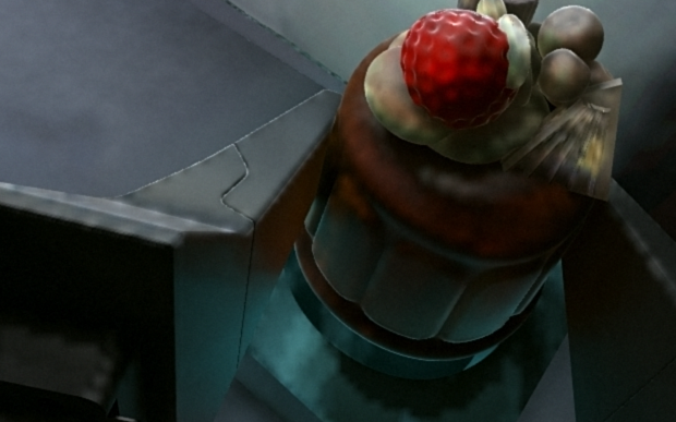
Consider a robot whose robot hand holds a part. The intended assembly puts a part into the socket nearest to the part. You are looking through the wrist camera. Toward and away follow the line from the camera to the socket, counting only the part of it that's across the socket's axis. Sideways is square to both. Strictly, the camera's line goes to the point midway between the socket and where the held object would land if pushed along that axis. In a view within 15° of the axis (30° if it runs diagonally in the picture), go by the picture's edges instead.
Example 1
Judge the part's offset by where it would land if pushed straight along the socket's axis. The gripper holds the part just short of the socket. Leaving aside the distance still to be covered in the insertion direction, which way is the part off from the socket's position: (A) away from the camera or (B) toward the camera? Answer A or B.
A
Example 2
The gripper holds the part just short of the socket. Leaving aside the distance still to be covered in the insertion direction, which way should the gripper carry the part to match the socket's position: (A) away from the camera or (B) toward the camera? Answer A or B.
B
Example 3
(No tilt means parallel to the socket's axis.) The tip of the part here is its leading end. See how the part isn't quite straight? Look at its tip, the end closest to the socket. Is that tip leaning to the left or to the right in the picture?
Right
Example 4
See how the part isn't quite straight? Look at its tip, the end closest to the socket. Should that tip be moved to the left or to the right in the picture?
Left
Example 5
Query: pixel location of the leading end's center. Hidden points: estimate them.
(424, 236)
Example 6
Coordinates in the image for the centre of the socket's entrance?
(411, 251)
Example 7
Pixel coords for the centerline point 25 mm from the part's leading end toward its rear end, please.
(455, 177)
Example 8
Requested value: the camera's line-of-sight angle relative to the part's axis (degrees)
34
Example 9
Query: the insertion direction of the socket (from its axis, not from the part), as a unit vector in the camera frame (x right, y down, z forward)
[-0.29, 0.52, 0.81]
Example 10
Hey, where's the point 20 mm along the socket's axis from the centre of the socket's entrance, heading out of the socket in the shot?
(437, 213)
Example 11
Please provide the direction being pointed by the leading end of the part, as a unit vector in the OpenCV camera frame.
[-0.24, 0.55, 0.80]
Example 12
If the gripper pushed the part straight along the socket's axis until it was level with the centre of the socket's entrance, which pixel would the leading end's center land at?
(414, 251)
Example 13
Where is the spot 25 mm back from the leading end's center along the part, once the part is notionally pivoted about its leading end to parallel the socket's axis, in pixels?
(462, 182)
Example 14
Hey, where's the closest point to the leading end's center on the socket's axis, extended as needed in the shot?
(421, 237)
